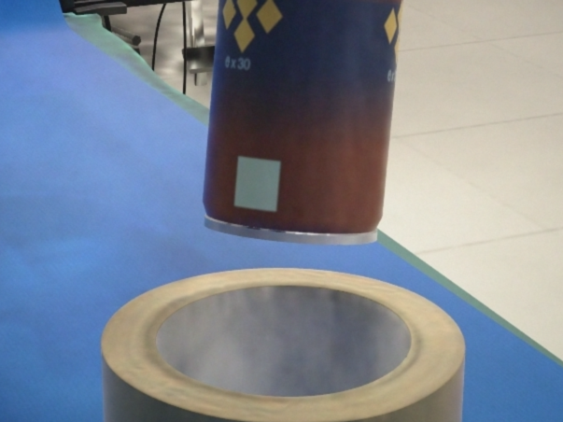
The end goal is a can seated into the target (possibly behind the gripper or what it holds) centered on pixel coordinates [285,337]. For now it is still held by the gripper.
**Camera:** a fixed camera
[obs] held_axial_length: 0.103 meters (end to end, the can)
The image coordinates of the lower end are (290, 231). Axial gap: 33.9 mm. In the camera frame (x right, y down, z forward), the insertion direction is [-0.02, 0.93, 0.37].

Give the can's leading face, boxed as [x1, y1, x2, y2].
[203, 218, 376, 245]

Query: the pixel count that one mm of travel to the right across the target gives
3.4

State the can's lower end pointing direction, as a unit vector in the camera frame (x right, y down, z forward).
[-0.09, 0.99, 0.12]

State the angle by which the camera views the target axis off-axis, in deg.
65 deg

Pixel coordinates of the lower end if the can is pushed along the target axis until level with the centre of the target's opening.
(288, 337)

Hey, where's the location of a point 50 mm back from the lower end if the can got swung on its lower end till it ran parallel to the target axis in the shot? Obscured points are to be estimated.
(293, 65)

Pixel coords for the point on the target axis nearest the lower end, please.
(287, 231)

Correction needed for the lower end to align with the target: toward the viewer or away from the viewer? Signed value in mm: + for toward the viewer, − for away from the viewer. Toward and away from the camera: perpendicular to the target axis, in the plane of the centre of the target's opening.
-0.2

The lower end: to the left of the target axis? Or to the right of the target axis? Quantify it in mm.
Right, 0.7 mm

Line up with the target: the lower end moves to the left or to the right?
Left

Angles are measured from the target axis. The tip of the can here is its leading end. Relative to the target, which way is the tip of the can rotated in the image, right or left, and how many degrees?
Left, 4 degrees

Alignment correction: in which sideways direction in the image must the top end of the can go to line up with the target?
Left

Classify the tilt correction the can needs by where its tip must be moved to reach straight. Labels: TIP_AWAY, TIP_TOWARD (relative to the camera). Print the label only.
TIP_AWAY

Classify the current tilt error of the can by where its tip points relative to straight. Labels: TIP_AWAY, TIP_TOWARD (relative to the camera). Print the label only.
TIP_TOWARD
